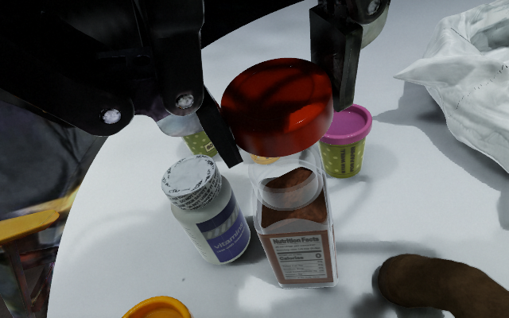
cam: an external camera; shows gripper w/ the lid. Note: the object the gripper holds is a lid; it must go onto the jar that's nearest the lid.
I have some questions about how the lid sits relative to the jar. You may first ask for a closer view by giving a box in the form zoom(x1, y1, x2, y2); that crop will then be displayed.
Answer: zoom(170, 80, 380, 290)
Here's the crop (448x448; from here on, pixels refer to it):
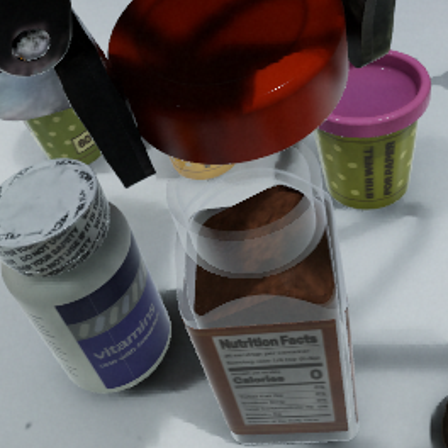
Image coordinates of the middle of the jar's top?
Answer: (241, 178)
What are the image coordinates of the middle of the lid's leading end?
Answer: (233, 76)
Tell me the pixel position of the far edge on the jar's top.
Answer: (230, 130)
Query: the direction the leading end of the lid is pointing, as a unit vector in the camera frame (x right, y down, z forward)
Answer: [0.24, 0.59, 0.77]
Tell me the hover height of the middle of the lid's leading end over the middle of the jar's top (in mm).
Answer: 34 mm
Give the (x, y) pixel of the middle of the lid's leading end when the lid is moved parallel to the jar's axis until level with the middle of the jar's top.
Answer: (258, 193)
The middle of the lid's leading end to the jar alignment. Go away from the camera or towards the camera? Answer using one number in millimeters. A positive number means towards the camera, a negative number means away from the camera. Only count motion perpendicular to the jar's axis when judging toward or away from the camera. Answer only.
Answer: -6
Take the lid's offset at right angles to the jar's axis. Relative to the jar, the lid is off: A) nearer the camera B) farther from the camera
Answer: A
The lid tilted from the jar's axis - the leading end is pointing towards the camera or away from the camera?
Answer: away
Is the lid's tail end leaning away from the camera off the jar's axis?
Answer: no
